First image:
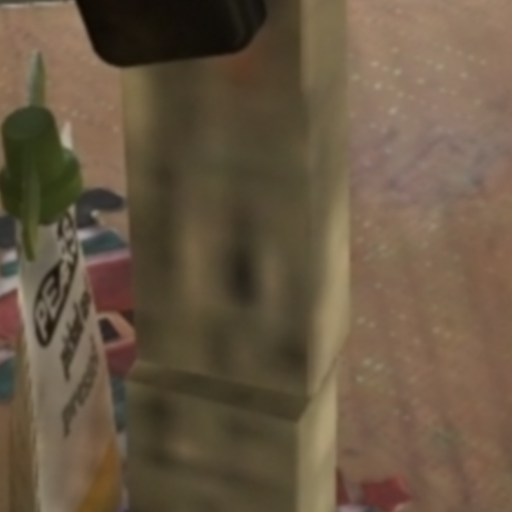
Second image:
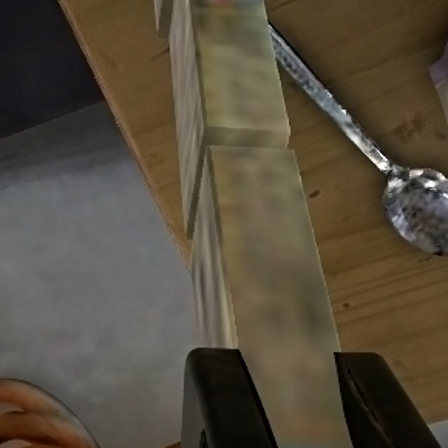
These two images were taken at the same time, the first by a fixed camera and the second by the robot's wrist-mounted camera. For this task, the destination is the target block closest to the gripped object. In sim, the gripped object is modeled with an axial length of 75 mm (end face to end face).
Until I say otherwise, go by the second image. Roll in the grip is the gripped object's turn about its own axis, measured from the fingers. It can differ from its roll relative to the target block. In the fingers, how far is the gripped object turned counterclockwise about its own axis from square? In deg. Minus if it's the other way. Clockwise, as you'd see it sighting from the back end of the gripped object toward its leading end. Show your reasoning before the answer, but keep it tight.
Across its leading end, its midline runs from (197, 204) to (282, 208)
Square in the fingers, that would run from (197, 204) to (282, 208)
So it's rolled about 0°
Answer: 0

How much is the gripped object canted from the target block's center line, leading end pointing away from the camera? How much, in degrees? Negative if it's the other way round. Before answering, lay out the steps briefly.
Leading end at (239, 206)
50 mm back along its center line: (271, 404)
If it were straight, that would be at (271, 411)
The difference has a component of 6.0 px toward the camera
At about 4.81 px/mm, that's 6.0 / 4.81 = 1.2 mm
Its back end leans asin(1.2 / 50) = 1° that way, so its leading end points away from the camera
Answer: 1

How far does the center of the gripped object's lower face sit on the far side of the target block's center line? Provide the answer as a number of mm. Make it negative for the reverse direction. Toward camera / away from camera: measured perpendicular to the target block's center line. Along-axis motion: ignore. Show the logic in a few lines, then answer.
The second image: leading end at (239, 206), target block at (236, 188)
The first image: leading end at (243, 346), target block at (231, 365)
Let g be the gap along the axis, d the offset away from the second image's camera, and s the offset to the right in the second image
s ≈ 0.2 mm
In the second image it looks 3.3 mm out along the axis: 0.59 g + 0.81 d = 3.3
In the first image it looks 2.5 mm out along the axis: 0.77 g - 0.07 d + 0.63 s = 2.5
Solving: g = 3.2 mm, d = 1.7 mm
Answer: 1.7

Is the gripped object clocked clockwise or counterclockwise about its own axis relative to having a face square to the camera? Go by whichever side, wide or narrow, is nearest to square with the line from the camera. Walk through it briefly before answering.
Across its leading end, its midline runs from (197, 204) to (282, 208)
Square to the camera, that would run from (197, 213) to (283, 199)
So it's rolled about 15° clockwise
Answer: Clockwise
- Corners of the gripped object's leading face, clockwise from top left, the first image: (176, 294), (352, 330), (313, 400), (134, 362)
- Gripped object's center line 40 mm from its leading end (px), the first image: (231, 98)
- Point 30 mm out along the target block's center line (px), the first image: (227, 184)
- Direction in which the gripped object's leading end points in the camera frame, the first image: [0.02, 0.79, 0.61]
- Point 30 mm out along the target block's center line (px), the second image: (252, 298)
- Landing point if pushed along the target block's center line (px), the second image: (238, 195)
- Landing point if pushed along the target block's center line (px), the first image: (244, 365)
